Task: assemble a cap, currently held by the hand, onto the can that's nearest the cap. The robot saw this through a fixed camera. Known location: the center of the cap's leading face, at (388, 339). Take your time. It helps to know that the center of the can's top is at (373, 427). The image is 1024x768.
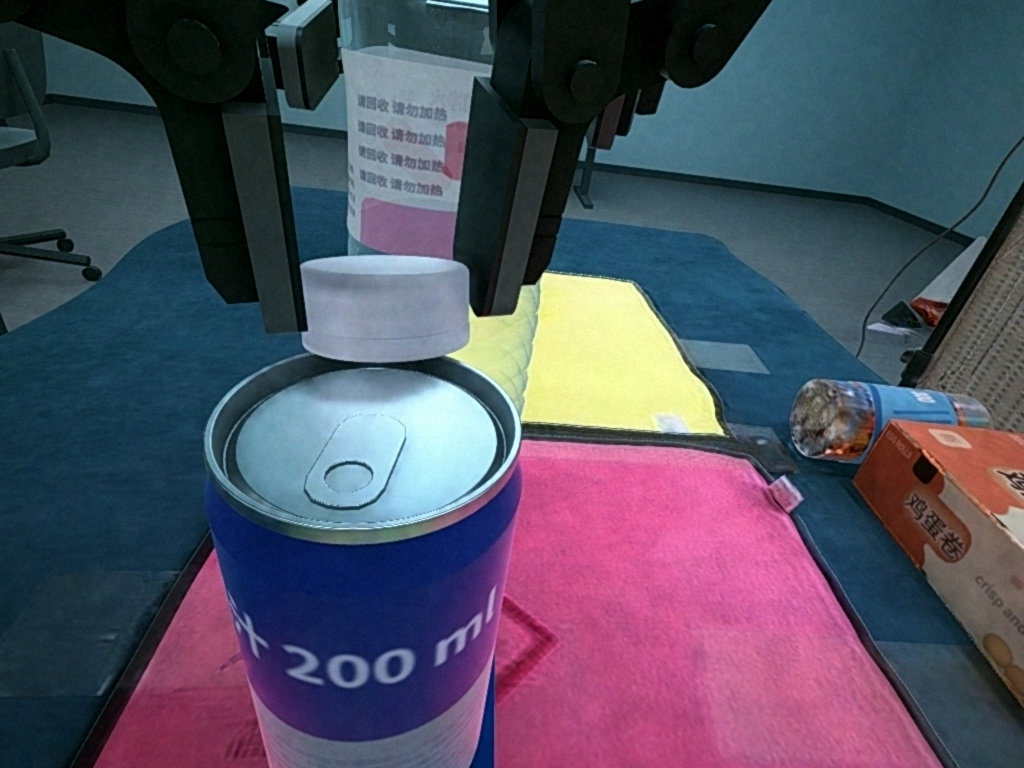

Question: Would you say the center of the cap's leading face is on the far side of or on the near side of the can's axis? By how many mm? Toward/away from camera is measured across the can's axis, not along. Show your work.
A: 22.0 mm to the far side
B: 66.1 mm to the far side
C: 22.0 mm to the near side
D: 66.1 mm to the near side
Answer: Lower end at (388, 339), can at (373, 427)
Gap along the axis ≈ 5.7 mm
Pushed straight on, it lands at (388, 363)
Its miss has a component of 63.5 px to the far side
Scale that way ≈ 2.88 px/mm
Offset = 63.5 / 2.88 = 22.0 mm
So: A
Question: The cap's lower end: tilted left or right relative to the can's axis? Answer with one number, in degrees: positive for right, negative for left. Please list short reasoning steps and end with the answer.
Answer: Lower end at (388, 339)
10 mm back along its center line: (386, 289)
If it were straight, that would be at (389, 292)
The difference has a component of 2.1 px left
At about 5.3 px/mm, that's 2.1 / 5.3 = 0.4 mm
Its upper end leans asin(0.4 / 10) = 2° that way, so its lower end points right
So: 2
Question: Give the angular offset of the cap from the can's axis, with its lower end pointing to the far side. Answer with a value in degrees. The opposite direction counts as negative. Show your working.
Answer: If it were straight, the cap would be seen about 62° from end-on
It's seen about 75° from end-on
Its upper end leans 75 - 62 = 13° to the far side, so its lower end points to the near side
So: -13
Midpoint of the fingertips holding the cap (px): (389, 269)
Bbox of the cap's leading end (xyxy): [303, 321, 469, 362]
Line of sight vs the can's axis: 53°
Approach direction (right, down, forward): [-0.12, 0.85, 0.52]
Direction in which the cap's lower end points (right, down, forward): [-0.03, 0.94, 0.33]
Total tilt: 13°
